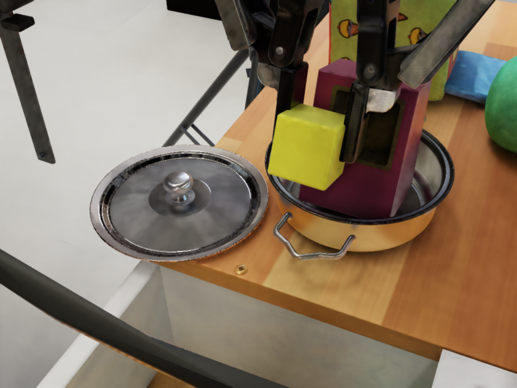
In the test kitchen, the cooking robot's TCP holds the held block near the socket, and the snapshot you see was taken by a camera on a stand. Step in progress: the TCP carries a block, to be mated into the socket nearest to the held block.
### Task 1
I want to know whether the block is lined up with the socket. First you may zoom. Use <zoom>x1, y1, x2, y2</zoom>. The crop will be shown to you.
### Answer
<zoom>220, 0, 450, 230</zoom>
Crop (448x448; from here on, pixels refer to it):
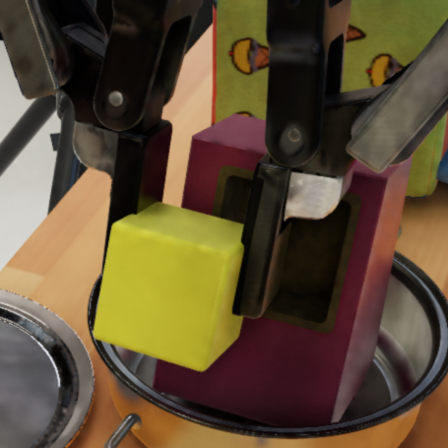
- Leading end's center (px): (196, 269)
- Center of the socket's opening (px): (276, 249)
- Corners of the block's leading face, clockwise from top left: (154, 198), (265, 228), (239, 339), (133, 308)
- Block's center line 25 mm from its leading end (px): (163, 294)
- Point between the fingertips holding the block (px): (186, 289)
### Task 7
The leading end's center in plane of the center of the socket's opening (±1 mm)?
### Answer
No
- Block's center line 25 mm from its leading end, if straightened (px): (161, 298)
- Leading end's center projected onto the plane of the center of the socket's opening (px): (208, 260)
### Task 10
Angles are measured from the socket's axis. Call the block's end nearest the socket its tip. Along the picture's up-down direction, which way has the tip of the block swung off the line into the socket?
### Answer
Downward
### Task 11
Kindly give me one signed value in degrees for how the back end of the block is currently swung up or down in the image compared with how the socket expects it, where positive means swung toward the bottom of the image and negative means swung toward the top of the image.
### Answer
-3°
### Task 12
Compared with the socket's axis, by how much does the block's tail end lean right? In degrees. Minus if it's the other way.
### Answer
1
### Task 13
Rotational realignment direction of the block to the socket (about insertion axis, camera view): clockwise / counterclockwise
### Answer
counterclockwise
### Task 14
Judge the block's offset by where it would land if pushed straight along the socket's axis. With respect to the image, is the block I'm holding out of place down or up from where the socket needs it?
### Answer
down
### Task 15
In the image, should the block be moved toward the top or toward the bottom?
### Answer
Top
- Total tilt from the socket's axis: 3 deg
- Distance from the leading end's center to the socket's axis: 18 mm
